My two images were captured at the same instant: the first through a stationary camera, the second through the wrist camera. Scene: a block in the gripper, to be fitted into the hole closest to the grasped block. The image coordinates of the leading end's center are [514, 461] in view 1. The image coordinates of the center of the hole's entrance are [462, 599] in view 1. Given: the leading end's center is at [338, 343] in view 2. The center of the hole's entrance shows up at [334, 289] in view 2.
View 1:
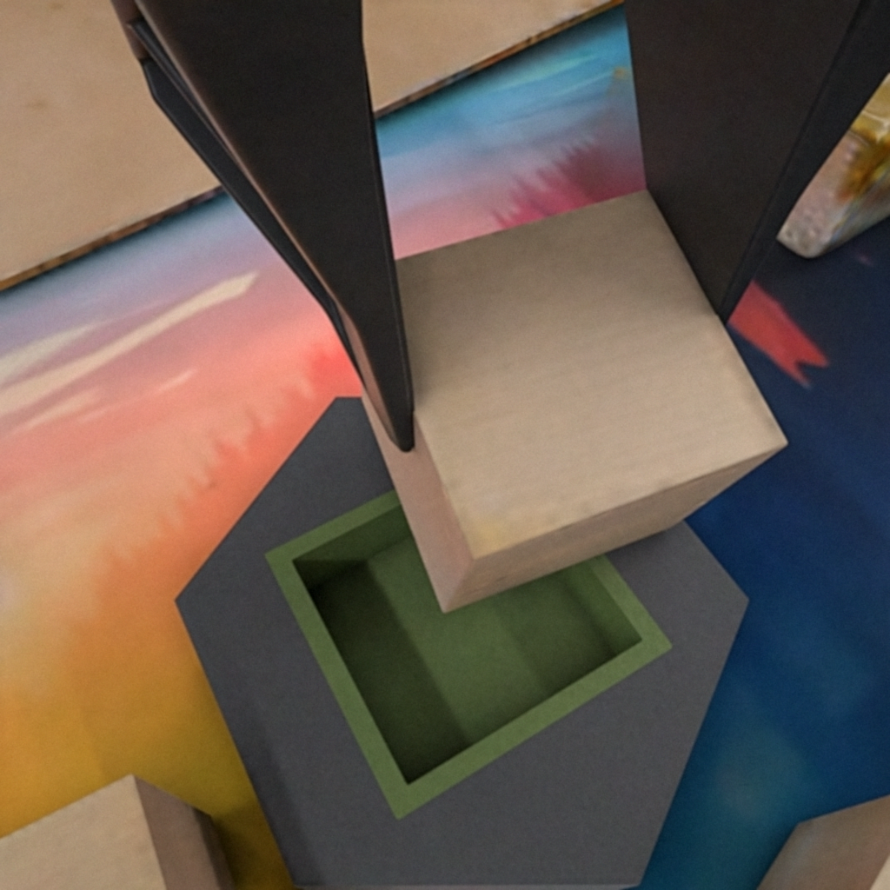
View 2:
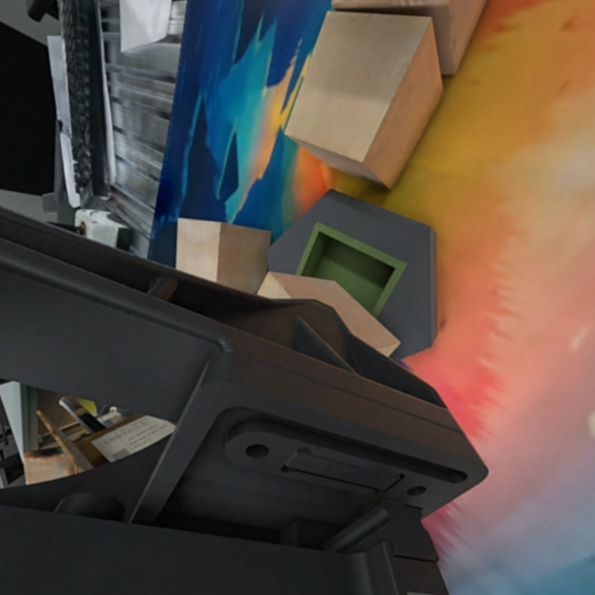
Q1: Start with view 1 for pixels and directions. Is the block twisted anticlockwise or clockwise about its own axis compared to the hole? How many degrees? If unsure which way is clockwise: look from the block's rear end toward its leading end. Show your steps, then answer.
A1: Across its leading end, its midline runs from [472, 363] to [561, 569]
Matched to the hole, that would run from [457, 368] to [577, 561]
So it's rolled about 9° clockwise
Answer: Clockwise, 9°

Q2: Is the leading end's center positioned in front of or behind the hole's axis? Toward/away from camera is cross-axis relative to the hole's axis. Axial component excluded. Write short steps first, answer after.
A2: View 1: leading end at [514, 461], hole at [462, 599]
View 2: leading end at [338, 343], hole at [334, 289]
Let g be the gap along the axis, d the offset away from view 1's camera, and s the offset to the right in view 1
s ≈ 8.3 mm
In view 1 it looks 34.3 mm out along the axis: 0.36 g + 0.93 d - 0.06 s = 34.3
In view 2 it looks 2.8 mm out along the axis: 0.44 g - 0.23 d + 0.87 s = 2.8
Solving: g = 7.9 mm, d = 34.4 mm
Answer: Behind

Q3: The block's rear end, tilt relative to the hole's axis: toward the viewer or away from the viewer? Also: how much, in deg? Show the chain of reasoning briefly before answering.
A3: Leading end at [514, 461]
50 mm back along its center line: [559, 373]
If it were straight, that would be at [536, 329]
The difference has a component of 37.6 px toward the viewer
At about 4.1 px/mm, that's 37.6 / 4.1 = 9.2 mm
Its rear end leans asin(9.2 / 50) = 11° that way, so its leading end points away from the viewer
Answer: Toward, 11°
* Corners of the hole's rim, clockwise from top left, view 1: [290, 560], [506, 451], [643, 640], [407, 786]
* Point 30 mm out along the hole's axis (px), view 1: [466, 545]
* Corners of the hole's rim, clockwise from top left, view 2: [318, 230], [395, 268], [350, 350], [287, 306]
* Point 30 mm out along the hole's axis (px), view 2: [311, 293]
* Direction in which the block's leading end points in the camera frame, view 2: [0.69, 0.04, 0.72]
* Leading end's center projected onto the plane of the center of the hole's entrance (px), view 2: [343, 340]
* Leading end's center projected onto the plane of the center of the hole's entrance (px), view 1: [512, 476]

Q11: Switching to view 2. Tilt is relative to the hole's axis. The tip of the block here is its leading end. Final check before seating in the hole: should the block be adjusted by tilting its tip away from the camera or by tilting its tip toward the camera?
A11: It should be adjusted by tilting its tip 6° away from the camera.

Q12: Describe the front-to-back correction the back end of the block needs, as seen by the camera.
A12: Leaning toward the camera
